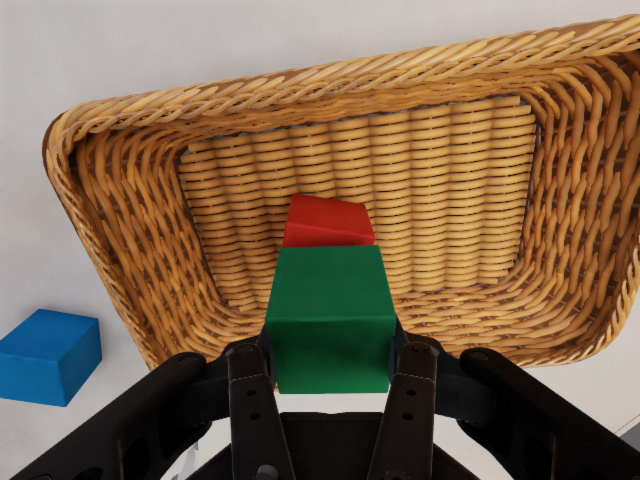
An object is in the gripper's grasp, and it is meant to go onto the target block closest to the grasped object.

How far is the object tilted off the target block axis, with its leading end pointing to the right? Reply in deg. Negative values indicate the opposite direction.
1
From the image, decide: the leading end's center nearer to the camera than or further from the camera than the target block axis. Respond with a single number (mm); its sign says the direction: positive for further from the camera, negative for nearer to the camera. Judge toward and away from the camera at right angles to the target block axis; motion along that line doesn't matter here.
2.4
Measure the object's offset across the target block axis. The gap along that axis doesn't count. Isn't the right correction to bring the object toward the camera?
Yes
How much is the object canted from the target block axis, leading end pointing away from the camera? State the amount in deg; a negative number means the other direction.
-6
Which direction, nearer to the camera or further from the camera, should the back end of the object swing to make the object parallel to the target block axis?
nearer
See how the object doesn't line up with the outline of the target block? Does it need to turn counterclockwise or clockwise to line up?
clockwise
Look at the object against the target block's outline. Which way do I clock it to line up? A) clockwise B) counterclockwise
A
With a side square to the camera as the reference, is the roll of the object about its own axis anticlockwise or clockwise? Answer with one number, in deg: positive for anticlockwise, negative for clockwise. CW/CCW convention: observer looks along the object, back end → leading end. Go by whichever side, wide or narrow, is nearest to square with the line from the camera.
1
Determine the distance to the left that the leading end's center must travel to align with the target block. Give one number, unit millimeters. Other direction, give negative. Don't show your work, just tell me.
3.7
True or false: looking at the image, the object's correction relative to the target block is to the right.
False
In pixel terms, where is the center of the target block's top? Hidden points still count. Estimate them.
(323, 268)
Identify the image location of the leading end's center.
(330, 282)
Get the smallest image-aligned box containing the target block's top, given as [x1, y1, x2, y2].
[275, 222, 376, 308]
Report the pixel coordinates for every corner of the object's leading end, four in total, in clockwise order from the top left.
(279, 246), (379, 243), (375, 313), (289, 315)
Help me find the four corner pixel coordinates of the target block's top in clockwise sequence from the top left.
(285, 222), (376, 235), (357, 308), (275, 297)
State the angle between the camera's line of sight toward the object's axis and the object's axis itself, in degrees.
40
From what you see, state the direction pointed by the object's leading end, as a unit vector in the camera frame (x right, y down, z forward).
[0.02, -0.54, 0.84]
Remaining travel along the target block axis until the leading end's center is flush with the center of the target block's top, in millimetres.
11.0 mm
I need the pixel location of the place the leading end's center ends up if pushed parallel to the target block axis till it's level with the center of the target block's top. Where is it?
(330, 271)
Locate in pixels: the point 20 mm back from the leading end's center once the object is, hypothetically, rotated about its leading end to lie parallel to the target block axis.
(331, 305)
